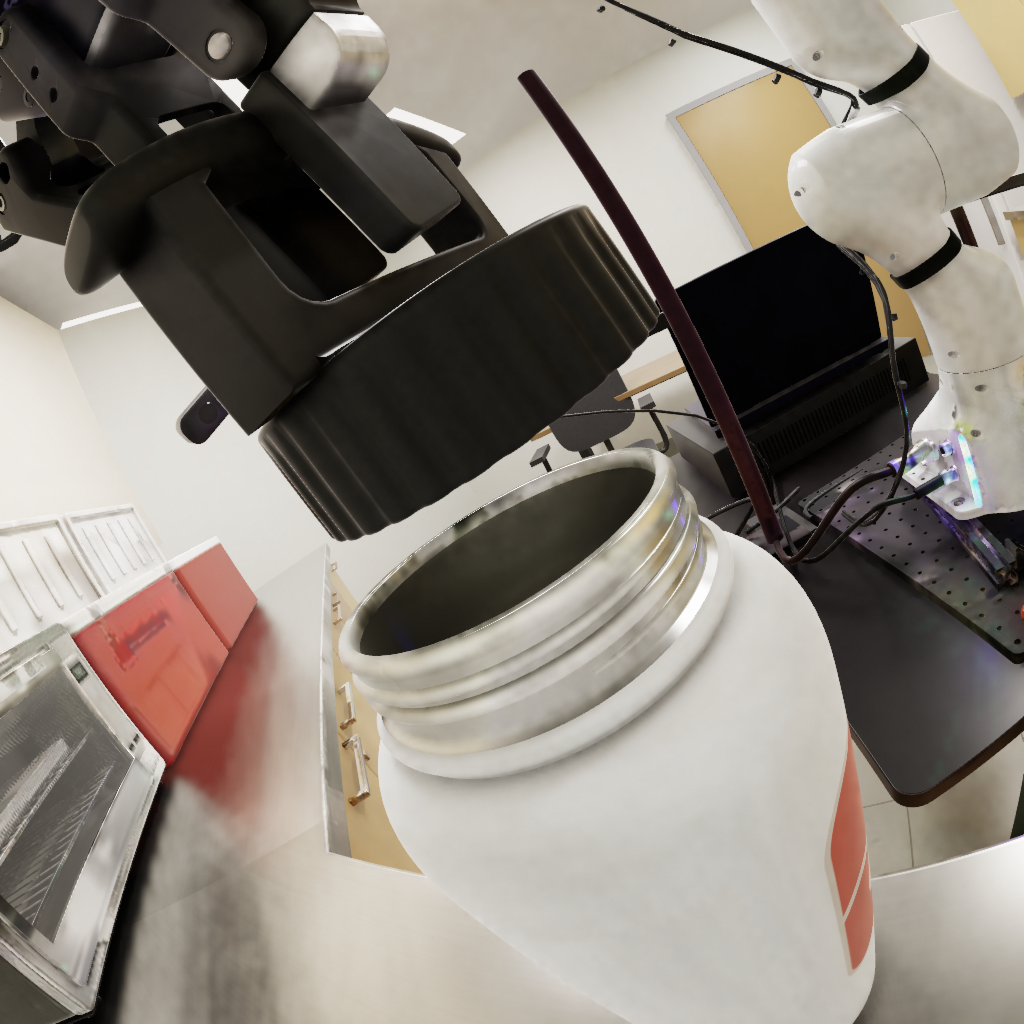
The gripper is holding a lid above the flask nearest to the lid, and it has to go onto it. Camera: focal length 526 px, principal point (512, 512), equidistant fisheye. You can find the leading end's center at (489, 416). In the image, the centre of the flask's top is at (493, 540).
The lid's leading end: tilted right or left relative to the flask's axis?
right

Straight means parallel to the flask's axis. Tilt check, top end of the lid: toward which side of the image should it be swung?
Right

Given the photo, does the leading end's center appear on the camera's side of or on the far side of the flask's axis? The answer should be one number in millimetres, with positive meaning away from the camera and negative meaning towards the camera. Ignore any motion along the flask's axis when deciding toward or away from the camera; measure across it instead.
9.3

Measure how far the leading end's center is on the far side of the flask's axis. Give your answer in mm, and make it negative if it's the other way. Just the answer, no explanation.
9.3

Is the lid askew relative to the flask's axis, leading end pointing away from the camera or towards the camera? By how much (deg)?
away, 6°

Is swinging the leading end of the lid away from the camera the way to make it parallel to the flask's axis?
no

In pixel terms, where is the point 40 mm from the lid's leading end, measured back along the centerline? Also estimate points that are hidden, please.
(358, 233)

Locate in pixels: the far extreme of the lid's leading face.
(470, 400)

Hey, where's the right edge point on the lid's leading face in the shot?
(643, 313)

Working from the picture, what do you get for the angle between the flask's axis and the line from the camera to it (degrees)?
75°

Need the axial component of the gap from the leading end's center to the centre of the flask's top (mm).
17.3 mm

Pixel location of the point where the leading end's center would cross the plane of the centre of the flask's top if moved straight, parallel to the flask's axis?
(537, 499)
